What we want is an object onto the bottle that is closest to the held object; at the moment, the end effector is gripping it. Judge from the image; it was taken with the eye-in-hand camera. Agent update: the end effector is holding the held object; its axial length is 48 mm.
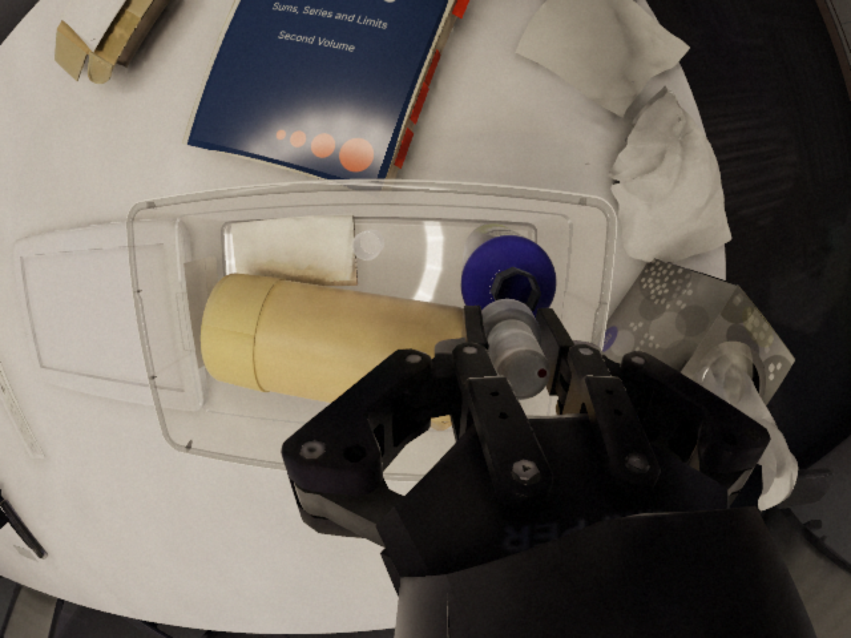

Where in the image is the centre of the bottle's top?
x=518, y=294

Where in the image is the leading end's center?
x=505, y=328

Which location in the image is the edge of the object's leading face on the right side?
x=535, y=329

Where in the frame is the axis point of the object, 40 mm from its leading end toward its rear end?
x=524, y=366

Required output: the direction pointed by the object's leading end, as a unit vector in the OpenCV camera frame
[0.02, -0.30, 0.95]

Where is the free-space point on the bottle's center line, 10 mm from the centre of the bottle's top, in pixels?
x=522, y=299

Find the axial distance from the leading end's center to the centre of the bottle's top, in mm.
12 mm

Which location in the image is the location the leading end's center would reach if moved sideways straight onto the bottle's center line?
x=523, y=300

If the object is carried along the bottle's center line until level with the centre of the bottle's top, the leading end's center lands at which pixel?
x=500, y=321

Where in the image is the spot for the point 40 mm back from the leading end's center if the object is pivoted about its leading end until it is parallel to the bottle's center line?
x=525, y=363

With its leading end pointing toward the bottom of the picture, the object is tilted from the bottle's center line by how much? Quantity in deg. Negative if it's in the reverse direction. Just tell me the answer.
-1

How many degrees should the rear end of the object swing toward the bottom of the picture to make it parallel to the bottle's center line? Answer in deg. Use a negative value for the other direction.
-1

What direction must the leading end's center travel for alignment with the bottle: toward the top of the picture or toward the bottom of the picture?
Up

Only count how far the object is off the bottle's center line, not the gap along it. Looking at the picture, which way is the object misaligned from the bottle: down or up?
Down
